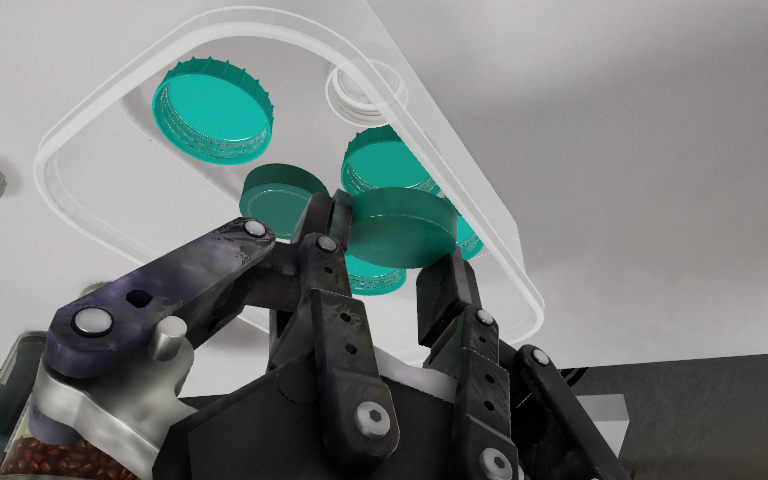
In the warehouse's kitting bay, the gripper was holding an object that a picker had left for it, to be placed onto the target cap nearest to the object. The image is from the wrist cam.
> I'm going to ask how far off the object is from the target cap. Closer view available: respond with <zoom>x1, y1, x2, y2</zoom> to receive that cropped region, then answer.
<zoom>280, 60, 520, 300</zoom>
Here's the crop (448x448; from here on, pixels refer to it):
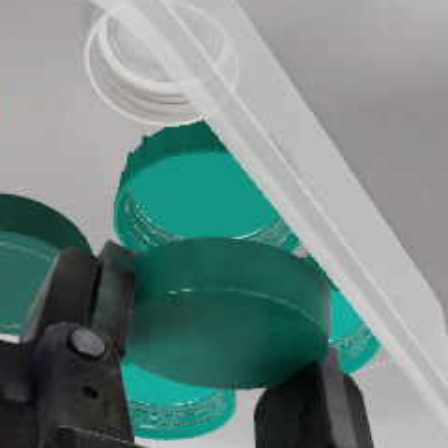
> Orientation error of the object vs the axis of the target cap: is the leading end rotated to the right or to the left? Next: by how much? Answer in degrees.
Right, 3°
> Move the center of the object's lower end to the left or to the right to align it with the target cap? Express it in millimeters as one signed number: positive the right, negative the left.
-3.0
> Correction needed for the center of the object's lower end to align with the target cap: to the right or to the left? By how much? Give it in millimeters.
Left, 3.0 mm
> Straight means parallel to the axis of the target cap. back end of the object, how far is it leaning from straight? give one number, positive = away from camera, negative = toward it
+8°
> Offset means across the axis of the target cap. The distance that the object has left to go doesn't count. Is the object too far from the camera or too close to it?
Too close to the camera, by 5.0 mm.
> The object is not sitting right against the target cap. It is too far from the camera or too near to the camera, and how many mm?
Too near to the camera, by 5.0 mm.
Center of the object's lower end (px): [223, 297]
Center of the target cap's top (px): [210, 224]
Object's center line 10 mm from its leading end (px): [219, 343]
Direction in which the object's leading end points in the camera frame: [0.09, -0.88, 0.46]
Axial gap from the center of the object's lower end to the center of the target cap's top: 23.4 mm
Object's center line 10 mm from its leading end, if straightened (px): [222, 340]
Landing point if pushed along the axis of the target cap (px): [225, 208]
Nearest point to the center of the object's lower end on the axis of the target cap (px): [207, 312]
